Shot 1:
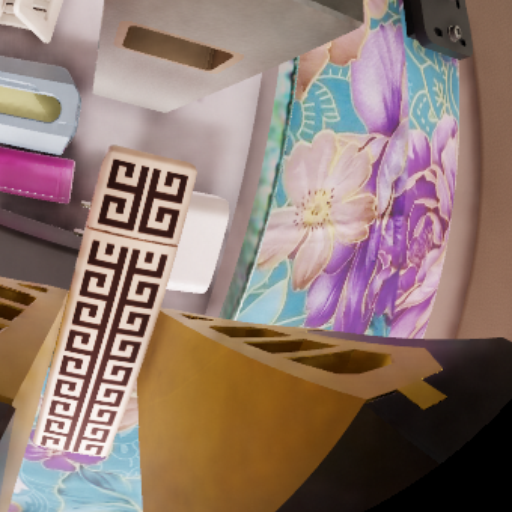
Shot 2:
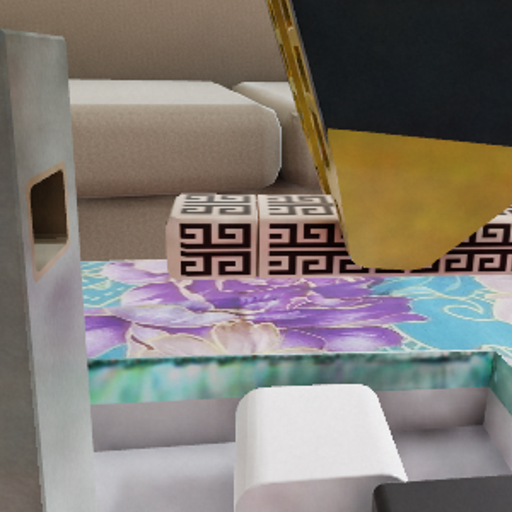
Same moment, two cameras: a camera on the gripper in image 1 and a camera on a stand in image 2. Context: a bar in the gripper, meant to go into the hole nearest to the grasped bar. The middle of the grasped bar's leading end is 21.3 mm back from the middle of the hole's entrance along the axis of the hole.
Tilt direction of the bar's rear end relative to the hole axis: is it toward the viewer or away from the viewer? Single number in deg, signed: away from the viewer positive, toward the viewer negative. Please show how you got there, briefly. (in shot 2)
If it were straight, the bar would be seen about 84° from end-on
It's seen about 84° from end-on
Its rear end leans 84 - 84 = 0°
So: 0

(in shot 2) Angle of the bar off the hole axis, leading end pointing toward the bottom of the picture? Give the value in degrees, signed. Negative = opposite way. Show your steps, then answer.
Leading end at [170, 234]
50 mm back along its center line: [418, 233]
If it were straight, that would be at [418, 232]
The difference has a component of 2.0 px toward the bottom of the picture
At about 4.76 px/mm, that's 2.0 / 4.76 = 0.4 mm
Its rear end leans asin(0.4 / 50) = 0° that way
So: 0

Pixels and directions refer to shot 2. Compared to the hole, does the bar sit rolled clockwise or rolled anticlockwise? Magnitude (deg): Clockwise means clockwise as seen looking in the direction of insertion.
3° anticlockwise

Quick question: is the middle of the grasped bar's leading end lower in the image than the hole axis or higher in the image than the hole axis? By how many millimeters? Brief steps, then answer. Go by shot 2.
Leading end at [170, 234], hole at [50, 217]
Gap along the axis ≈ 21.3 mm
Pushed straight in, it lands at [53, 235]
Its miss has a component of 18.3 px toward the bottom of the picture
Scale that way ≈ 5.34 px/mm
Offset = 18.3 / 5.34 = 3.4 mm
So: 3.4 mm lower

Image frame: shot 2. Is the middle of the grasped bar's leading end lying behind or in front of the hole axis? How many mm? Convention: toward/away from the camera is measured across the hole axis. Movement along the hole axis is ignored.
1.7 mm behind

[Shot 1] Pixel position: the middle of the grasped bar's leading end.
[151, 153]

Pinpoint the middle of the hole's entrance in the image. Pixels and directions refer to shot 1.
[174, 50]

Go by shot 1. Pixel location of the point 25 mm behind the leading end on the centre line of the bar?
[122, 267]

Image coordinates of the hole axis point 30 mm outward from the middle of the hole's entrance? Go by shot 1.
[140, 196]

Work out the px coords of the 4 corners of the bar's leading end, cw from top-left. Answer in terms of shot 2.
[174, 192], [176, 250], [166, 281], [164, 216]

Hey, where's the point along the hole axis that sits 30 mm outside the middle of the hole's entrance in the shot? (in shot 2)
[216, 216]

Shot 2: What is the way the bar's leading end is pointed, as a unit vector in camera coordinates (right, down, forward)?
[-0.98, 0.00, -0.19]

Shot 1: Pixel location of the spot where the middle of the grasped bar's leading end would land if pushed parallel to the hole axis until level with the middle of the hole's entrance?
[174, 56]

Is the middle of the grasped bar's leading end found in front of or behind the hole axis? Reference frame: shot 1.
behind

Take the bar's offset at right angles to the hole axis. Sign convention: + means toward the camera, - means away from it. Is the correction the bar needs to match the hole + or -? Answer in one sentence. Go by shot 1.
The correction is +.

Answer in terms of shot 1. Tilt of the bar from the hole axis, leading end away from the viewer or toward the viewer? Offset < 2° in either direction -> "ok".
ok

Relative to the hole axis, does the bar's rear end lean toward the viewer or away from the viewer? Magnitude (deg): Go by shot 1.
0°
